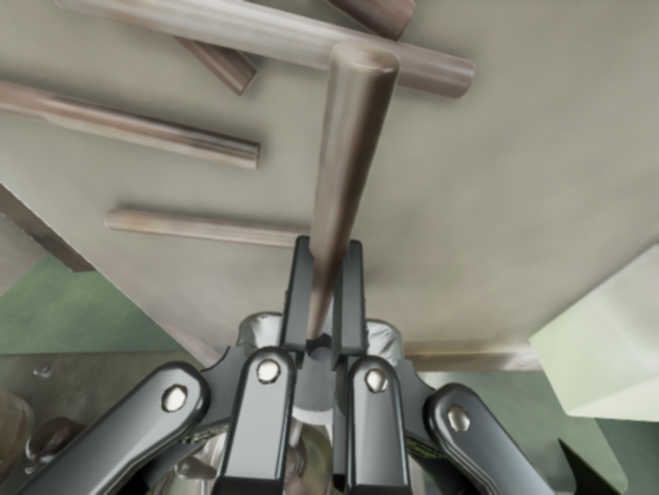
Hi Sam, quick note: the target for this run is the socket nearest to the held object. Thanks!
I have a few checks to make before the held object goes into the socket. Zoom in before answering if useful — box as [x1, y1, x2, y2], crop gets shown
[250, 270, 360, 380]
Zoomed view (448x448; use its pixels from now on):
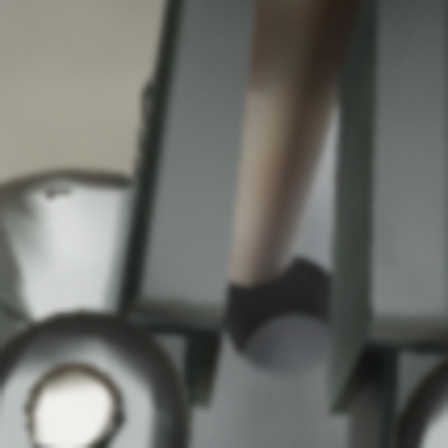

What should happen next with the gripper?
Tilt the held object's back end 8 degrees left and 10 degrees farther from the camera, pivoting on its leading end. Shift the held object 3.0 mm right and 4.9 mm closer to the camera. Then slide it straight in.
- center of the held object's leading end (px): (248, 241)
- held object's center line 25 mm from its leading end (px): (265, 158)
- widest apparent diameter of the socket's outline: 121 px
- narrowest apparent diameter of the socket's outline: 114 px
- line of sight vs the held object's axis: 21 degrees
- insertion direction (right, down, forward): [0.05, 0.71, 0.70]
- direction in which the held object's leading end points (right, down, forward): [-0.13, 0.60, 0.79]
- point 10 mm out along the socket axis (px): (278, 274)
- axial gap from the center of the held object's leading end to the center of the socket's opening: 10.7 mm
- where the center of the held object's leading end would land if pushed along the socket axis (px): (255, 281)
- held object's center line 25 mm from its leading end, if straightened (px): (227, 130)
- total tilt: 13 degrees
